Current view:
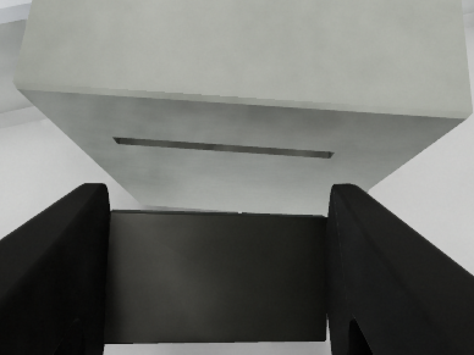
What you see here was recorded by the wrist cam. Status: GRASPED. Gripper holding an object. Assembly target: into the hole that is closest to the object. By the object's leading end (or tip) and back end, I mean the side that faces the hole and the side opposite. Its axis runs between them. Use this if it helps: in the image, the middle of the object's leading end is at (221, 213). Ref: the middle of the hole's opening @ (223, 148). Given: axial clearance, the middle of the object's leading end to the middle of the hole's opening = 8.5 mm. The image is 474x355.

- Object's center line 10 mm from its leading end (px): (217, 295)
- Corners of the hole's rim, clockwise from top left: (111, 136), (335, 152), (330, 158), (117, 144)
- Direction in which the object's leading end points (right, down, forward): [0.05, -0.99, 0.16]
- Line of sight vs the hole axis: 76.5°
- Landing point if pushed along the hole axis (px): (226, 148)
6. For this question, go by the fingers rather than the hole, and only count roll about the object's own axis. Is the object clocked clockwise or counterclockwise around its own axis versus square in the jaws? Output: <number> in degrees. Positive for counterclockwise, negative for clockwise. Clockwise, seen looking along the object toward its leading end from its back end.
-9.7
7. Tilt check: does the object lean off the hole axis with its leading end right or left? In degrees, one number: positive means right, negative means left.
-1.6
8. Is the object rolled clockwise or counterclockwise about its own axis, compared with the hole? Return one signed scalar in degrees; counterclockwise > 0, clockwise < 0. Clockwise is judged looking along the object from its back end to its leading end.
-10.7
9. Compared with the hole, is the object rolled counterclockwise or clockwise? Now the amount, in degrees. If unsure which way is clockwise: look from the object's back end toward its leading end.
10.7° clockwise
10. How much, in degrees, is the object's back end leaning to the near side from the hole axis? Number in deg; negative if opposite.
-13.3
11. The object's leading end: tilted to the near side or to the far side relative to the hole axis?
Near side
